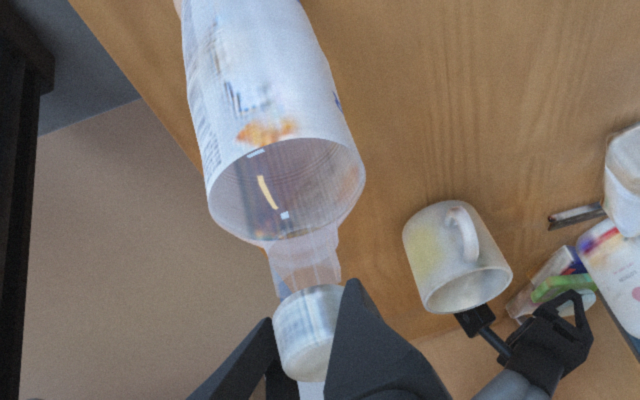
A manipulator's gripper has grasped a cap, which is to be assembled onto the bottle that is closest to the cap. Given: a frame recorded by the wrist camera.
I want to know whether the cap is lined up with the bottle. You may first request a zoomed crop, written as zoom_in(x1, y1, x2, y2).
zoom_in(220, 210, 400, 390)
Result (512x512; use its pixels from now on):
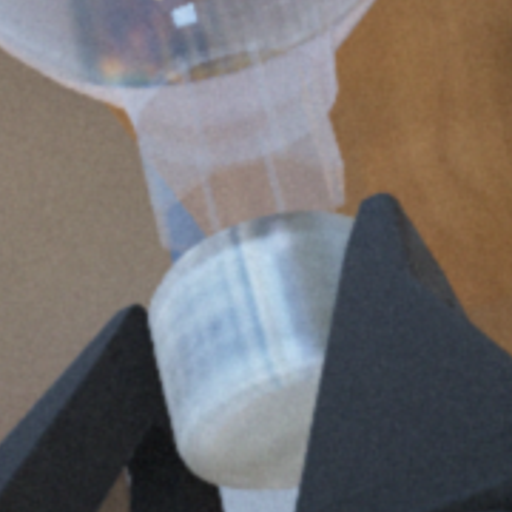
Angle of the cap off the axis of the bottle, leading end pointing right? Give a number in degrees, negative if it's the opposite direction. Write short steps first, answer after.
Leading end at (271, 279)
10 mm back along its center line: (292, 354)
If it were straight, that would be at (293, 359)
The difference has a component of 0.0 px right
At about 9.06 px/mm, that's 0.0 / 9.06 = 0.0 mm
Its back end leans asin(0.0 / 10) = 0° that way
Final answer: 0
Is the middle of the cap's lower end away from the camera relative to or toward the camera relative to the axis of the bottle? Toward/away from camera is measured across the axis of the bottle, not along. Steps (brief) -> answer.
Leading end at (271, 279), bottle at (251, 207)
Gap along the axis ≈ 8.7 mm
Pushed straight on, it lands at (254, 213)
Its miss has a component of 6.3 px away from the camera
Scale that way ≈ 4.01 px/mm
Offset = 6.3 / 4.01 = 1.6 mm
Final answer: Away
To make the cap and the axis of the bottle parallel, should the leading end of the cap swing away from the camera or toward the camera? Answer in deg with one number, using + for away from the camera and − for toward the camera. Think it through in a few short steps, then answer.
If it were straight, the cap would be seen about 65° from end-on
It's seen about 58° from end-on
Its back end leans 65 - 58 = 7° toward the camera, so its leading end points away from the camera
Final answer: -7
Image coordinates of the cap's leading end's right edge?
(385, 247)
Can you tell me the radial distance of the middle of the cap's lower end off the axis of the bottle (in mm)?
1.6 mm
